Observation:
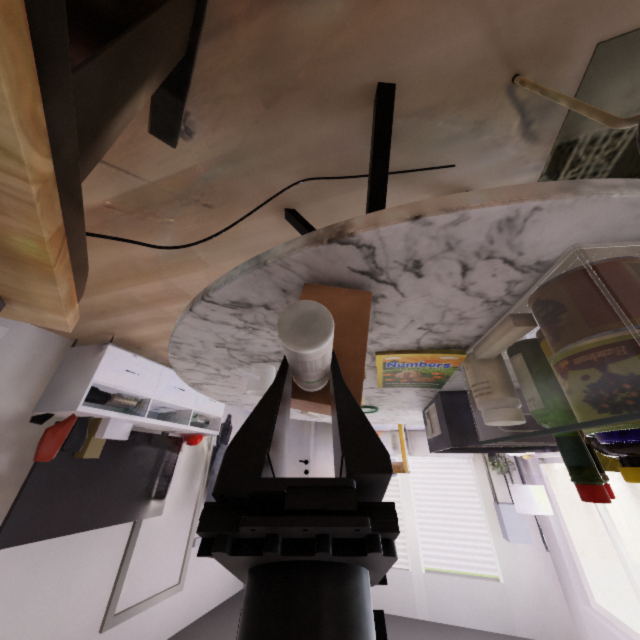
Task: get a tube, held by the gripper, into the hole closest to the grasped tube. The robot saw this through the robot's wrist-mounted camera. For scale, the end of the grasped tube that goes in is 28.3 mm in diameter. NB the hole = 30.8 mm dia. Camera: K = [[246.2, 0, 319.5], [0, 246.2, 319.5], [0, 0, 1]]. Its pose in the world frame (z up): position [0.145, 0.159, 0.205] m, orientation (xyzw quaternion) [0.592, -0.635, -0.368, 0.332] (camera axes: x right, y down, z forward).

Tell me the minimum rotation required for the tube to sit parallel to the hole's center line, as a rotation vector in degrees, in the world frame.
[0, 1, 1]
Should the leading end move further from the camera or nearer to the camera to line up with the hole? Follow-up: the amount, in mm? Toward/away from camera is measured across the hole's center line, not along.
Further, 2.8 mm
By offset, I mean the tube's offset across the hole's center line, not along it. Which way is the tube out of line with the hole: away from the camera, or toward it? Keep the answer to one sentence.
It is out of line toward the camera.
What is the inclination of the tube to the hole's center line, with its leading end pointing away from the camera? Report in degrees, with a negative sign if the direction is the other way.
2
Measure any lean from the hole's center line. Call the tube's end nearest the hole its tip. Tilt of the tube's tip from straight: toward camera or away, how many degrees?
Away, 2°
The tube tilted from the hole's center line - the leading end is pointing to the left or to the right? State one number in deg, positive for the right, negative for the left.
-1
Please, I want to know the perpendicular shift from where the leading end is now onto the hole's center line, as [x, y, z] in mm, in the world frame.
[0.0, 0.5, -2.8]
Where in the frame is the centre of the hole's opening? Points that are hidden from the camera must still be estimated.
(311, 372)
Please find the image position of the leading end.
(311, 373)
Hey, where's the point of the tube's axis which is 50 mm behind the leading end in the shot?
(308, 348)
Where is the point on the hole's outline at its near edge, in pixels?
(314, 391)
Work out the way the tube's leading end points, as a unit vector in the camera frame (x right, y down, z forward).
[0.01, 0.49, 0.87]
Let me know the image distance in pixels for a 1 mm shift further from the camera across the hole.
1.2
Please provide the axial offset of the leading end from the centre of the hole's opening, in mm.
6.2 mm
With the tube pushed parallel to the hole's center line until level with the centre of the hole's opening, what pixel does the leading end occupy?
(312, 375)
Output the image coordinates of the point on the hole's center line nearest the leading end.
(311, 369)
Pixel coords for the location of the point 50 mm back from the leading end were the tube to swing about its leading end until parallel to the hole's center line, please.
(307, 346)
